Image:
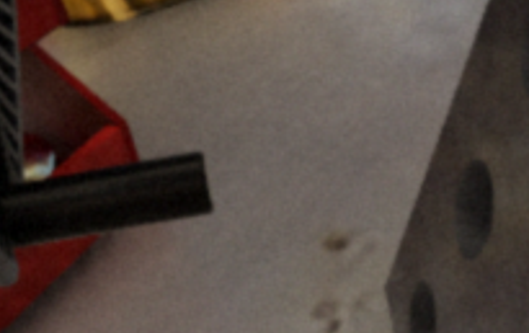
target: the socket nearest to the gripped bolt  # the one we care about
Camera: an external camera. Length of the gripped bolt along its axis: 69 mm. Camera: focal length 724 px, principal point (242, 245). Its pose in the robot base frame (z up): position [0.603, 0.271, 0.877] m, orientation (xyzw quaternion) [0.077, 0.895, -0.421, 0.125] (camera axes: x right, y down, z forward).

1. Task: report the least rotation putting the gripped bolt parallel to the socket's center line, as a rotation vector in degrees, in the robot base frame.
[0, -15, -1]
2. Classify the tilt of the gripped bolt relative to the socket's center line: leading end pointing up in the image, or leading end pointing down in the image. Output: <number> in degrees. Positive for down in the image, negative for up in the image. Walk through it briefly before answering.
Leading end at (209, 181)
20 mm back along its center line: (62, 207)
If it were straight, that would be at (54, 174)
The difference has a component of 33.4 px down in the image
At about 7.65 px/mm, that's 33.4 / 7.65 = 4.4 mm
Its rear end leans asin(4.4 / 20) = 13° that way, so its leading end points up in the image
Final answer: -13
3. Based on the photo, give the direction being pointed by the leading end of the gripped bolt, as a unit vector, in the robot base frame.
[-0.99, -0.02, -0.12]
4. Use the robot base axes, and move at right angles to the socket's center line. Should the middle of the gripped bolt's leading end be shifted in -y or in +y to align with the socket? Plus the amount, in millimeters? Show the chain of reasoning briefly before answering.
Move down in the image ≈ 2.0 mm, along [0.30, 0.57, -0.76]
Move away from the camera ≈ -3.7 mm, along [0.21, -0.82, -0.53]
y: 2.0 × 0.57 + -3.7 × -0.82 = 4.2 mm
Final answer: +y, 4.2 mm
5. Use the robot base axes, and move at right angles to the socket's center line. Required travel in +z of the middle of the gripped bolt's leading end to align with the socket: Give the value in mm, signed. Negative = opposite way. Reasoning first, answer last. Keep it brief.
Move down in the image ≈ 2.0 mm, along [0.30, 0.57, -0.76]
Move away from the camera ≈ -3.7 mm, along [0.21, -0.82, -0.53]
z: 2.0 × -0.76 + -3.7 × -0.53 = 0.4 mm
Final answer: 0.4
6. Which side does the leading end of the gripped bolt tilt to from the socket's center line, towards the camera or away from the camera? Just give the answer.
Towards
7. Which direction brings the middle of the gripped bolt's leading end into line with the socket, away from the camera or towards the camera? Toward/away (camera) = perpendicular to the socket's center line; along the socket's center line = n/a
Towards
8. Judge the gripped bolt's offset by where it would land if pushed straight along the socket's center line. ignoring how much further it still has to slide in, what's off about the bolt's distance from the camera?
it's too far
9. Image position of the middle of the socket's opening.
(472, 209)
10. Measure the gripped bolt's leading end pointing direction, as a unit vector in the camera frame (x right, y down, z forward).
[0.98, -0.17, -0.07]
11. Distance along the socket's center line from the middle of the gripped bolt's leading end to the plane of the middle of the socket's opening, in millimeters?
34.2 mm
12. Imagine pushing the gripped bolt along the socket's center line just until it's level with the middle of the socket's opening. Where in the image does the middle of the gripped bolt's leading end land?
(463, 193)
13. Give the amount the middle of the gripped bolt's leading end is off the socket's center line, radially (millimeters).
4.2 mm
